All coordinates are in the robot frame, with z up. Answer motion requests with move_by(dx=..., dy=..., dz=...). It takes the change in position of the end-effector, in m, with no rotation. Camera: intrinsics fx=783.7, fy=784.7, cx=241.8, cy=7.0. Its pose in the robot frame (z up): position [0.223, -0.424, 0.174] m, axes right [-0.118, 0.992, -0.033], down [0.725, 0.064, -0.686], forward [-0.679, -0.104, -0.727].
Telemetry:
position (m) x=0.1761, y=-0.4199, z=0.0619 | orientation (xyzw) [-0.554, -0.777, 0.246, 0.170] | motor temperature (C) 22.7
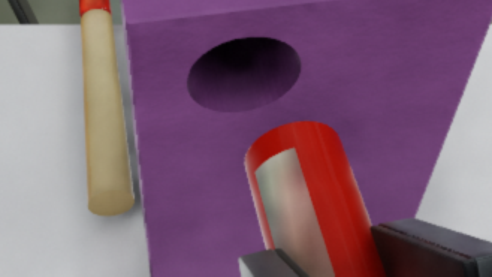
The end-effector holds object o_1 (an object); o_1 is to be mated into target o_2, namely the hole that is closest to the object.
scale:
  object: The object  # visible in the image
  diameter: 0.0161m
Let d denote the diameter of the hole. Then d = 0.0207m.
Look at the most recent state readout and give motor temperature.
22.7 C
